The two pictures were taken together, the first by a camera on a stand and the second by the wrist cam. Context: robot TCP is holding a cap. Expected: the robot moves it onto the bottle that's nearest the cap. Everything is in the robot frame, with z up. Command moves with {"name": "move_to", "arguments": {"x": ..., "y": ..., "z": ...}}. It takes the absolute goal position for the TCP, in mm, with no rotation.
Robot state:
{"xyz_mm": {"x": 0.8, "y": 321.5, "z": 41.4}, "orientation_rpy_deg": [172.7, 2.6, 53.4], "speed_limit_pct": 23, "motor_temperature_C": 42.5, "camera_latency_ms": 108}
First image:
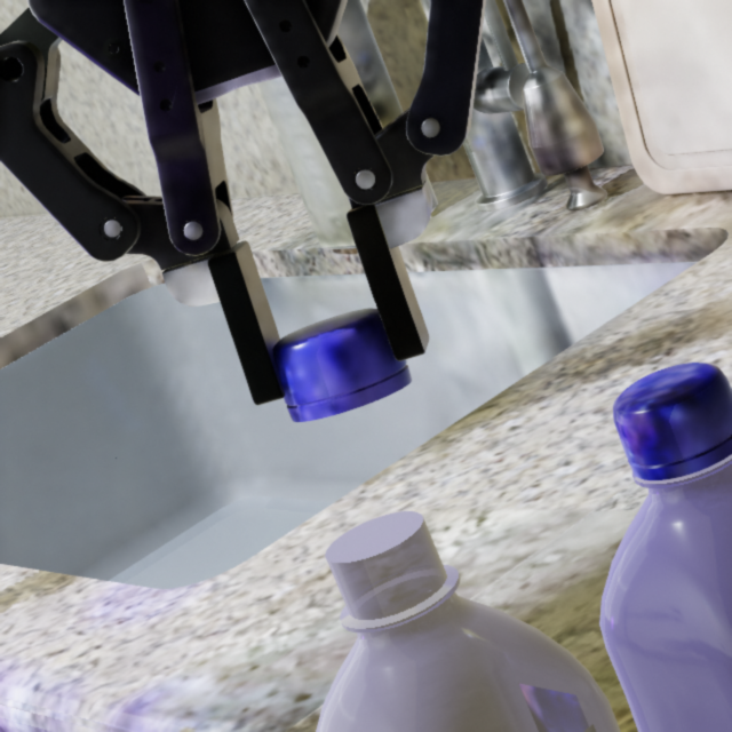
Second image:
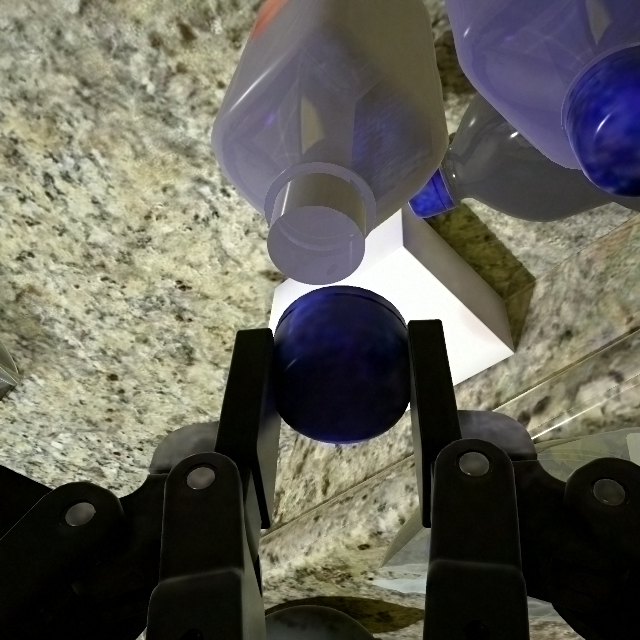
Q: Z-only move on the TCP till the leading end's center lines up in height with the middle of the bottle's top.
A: {"name": "move_to", "arguments": {"x": 0.8, "y": 321.5, "z": 6.1}}
